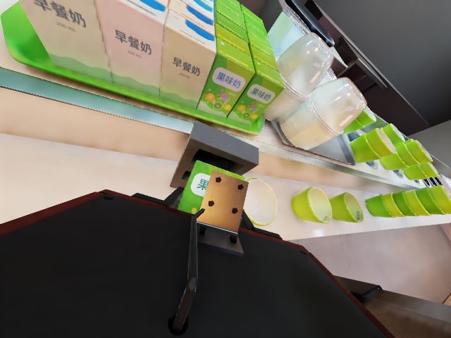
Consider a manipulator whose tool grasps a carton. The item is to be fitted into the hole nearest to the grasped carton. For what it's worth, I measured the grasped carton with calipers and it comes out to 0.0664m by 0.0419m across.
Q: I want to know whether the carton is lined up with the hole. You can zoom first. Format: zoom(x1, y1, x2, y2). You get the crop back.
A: zoom(180, 120, 280, 220)
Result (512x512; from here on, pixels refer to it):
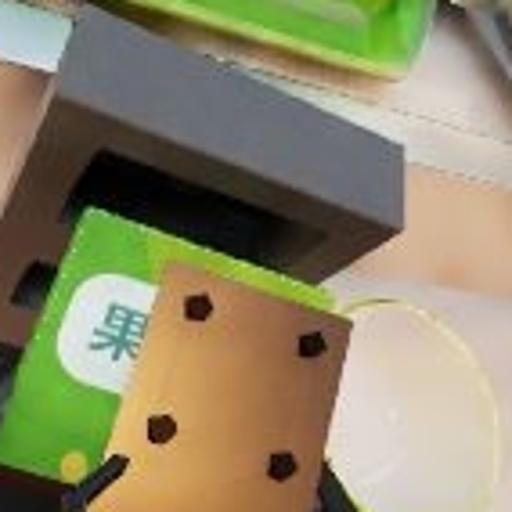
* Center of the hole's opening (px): (189, 228)
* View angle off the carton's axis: 64°
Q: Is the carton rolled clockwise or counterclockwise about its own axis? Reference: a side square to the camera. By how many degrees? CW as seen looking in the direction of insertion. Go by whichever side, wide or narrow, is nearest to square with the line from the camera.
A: Clockwise, 7°
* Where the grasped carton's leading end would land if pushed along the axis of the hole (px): (203, 230)
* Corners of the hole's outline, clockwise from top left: (97, 146), (334, 235), (258, 289), (53, 221)
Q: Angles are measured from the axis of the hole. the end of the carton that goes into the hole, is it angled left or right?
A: right
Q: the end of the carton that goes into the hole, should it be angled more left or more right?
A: left
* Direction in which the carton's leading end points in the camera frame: [0.23, -0.84, 0.49]
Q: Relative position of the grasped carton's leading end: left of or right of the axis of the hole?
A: Right
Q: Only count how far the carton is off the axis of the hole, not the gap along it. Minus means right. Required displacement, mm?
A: 3.7 mm
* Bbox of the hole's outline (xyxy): [53, 146, 334, 289]
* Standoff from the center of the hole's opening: 15.9 mm
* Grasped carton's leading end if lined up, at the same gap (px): (181, 279)
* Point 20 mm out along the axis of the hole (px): (179, 293)
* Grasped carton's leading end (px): (194, 281)
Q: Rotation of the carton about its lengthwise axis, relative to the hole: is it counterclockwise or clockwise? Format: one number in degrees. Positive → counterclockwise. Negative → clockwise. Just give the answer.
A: 10
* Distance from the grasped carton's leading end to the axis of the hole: 3.7 mm
